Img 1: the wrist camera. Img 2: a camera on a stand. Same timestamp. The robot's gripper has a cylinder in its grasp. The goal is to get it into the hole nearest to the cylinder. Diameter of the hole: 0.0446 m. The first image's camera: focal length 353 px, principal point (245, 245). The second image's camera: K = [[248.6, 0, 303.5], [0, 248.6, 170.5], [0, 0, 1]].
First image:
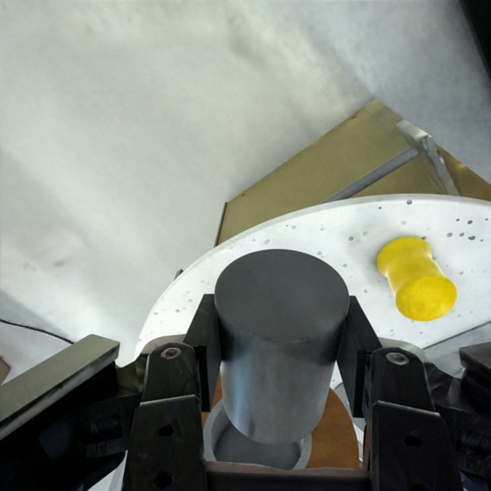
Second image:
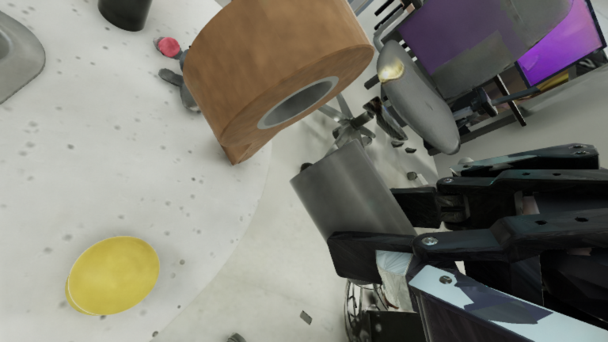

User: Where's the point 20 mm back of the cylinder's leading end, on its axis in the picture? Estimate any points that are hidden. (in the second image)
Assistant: (341, 191)

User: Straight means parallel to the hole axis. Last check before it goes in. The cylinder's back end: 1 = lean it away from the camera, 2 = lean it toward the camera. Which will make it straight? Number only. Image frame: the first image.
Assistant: 1

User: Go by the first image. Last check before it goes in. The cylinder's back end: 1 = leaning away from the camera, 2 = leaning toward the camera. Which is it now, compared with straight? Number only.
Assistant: 2

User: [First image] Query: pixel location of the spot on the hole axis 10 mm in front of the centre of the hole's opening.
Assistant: (256, 422)

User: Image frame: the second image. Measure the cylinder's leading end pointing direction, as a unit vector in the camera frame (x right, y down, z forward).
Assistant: [-0.53, -0.85, 0.03]

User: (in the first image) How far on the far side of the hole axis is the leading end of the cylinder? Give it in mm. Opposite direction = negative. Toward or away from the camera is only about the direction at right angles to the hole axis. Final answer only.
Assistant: -1

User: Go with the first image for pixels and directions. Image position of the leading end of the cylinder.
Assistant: (273, 393)

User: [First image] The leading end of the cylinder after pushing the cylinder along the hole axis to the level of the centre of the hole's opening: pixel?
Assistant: (271, 435)

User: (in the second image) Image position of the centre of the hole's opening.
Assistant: (298, 104)

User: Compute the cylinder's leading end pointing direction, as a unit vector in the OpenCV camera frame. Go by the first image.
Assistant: [0.01, 0.81, 0.59]

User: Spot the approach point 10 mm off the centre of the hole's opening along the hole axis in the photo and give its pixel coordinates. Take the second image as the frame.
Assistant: (307, 120)

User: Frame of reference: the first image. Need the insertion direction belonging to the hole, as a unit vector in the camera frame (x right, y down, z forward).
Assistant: [0.02, 0.84, 0.55]

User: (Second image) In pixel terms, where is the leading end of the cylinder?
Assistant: (322, 160)

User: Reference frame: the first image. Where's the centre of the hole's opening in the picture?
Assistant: (256, 433)

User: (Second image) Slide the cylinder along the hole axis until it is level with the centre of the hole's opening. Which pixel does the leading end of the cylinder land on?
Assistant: (291, 106)
